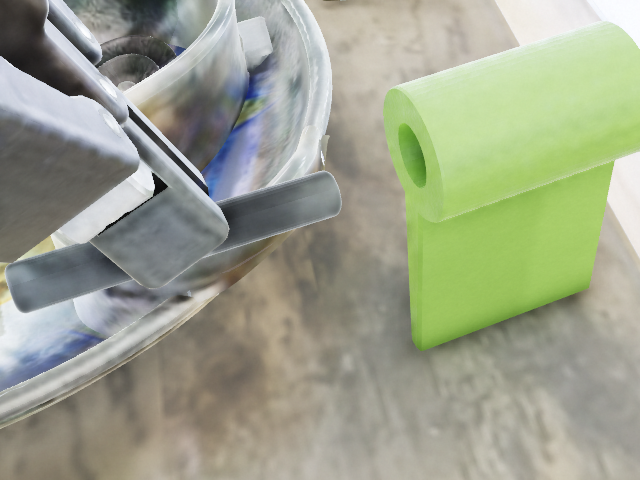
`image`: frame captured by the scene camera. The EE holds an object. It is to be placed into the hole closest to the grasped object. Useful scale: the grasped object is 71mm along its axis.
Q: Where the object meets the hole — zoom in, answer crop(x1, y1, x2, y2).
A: crop(220, 0, 550, 330)
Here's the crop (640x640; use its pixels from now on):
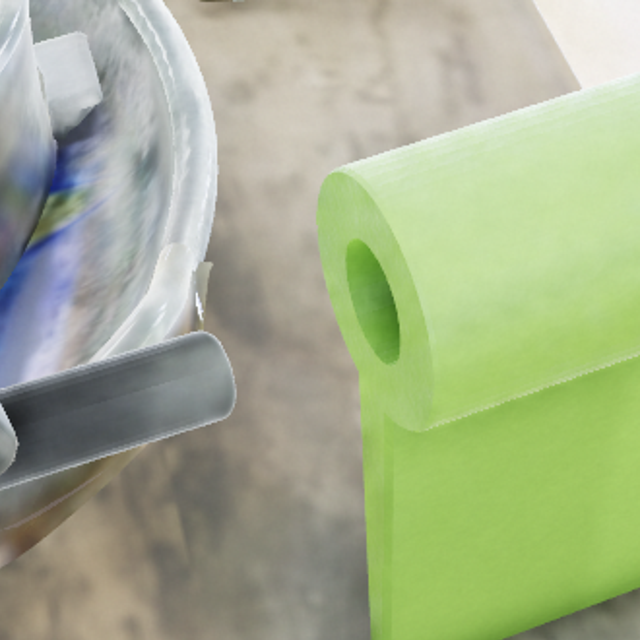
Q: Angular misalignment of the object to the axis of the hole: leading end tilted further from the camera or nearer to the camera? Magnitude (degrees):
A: further, 2°
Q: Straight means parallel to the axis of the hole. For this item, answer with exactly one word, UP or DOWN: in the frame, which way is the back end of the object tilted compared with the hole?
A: UP
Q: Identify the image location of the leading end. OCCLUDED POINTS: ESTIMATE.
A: [224, 371]
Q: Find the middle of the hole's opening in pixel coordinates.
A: [372, 302]
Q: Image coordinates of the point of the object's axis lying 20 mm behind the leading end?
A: [57, 422]
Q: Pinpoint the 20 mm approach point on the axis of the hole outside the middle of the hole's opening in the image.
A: [210, 356]
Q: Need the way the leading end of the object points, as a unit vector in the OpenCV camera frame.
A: [0.93, -0.29, 0.23]
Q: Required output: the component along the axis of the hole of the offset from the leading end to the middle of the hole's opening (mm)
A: 19 mm
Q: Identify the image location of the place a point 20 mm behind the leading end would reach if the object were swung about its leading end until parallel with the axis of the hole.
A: [57, 427]
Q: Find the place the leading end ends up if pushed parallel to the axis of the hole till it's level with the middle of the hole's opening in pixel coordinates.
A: [373, 320]
